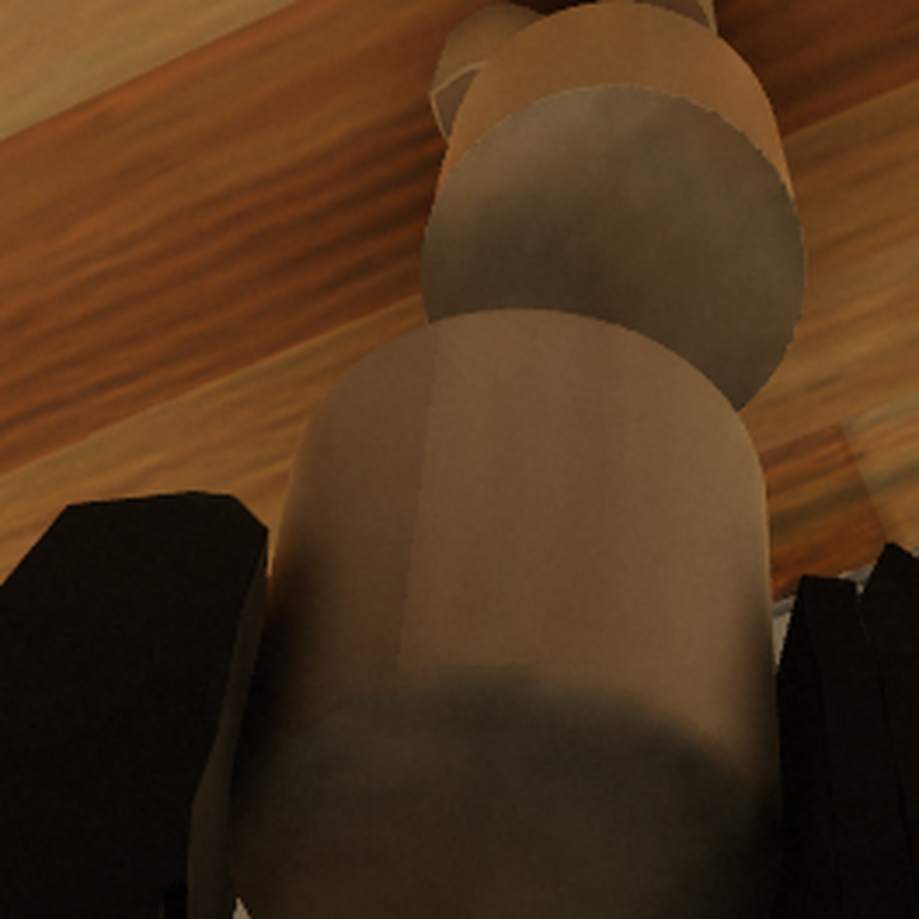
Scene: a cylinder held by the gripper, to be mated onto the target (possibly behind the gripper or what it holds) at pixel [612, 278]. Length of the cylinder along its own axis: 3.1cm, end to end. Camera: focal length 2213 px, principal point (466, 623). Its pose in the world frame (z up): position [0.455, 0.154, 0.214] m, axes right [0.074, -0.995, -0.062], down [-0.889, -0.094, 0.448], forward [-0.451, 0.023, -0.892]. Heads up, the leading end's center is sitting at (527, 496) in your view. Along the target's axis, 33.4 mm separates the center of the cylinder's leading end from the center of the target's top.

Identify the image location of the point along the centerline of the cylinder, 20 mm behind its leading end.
(510, 728)
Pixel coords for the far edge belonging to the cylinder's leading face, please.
(520, 666)
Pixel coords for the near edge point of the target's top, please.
(624, 83)
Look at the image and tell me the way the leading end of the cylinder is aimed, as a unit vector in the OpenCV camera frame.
[0.07, -0.68, 0.73]
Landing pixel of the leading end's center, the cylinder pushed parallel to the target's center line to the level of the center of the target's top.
(544, 318)
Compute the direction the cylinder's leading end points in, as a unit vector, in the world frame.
[0.27, 0.01, -0.96]
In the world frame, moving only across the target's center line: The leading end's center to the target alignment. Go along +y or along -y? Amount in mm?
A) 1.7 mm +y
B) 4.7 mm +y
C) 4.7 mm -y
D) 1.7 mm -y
C
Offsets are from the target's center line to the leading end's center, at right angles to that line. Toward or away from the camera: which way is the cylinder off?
Away from the camera
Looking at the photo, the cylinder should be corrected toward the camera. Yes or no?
Yes
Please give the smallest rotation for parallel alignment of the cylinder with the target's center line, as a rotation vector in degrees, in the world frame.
[-1, 16, 0]
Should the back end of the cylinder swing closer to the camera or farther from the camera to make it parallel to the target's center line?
Closer
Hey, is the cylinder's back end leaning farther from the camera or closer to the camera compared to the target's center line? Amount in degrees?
15.9 degrees farther
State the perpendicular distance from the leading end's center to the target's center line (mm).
5.9
